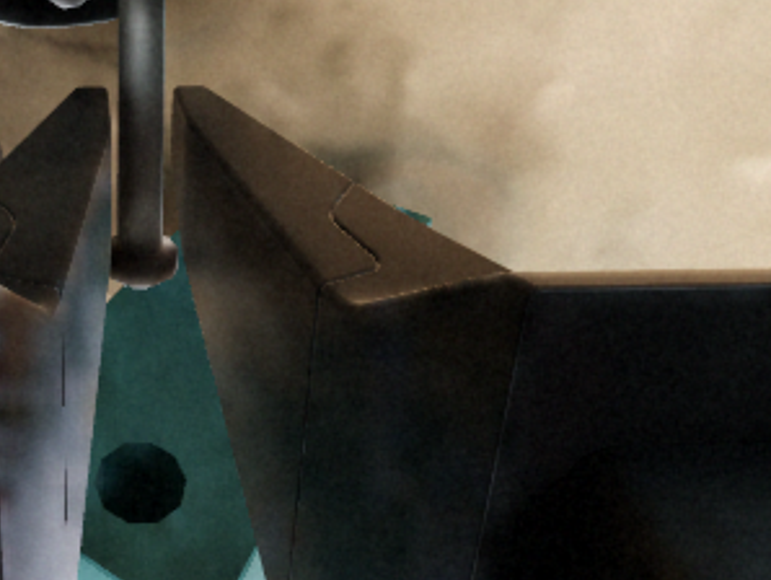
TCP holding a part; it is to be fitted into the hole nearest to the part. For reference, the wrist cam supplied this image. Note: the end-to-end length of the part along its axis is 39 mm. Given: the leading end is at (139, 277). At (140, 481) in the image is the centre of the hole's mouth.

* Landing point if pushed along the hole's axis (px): (138, 457)
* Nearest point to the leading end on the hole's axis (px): (141, 297)
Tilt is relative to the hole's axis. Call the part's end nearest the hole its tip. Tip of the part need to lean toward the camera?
No
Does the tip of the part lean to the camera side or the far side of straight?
It leans to the camera side, by 12°.
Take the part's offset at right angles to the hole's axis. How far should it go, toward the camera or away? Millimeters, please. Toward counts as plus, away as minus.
+4 mm
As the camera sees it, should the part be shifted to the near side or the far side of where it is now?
the near side
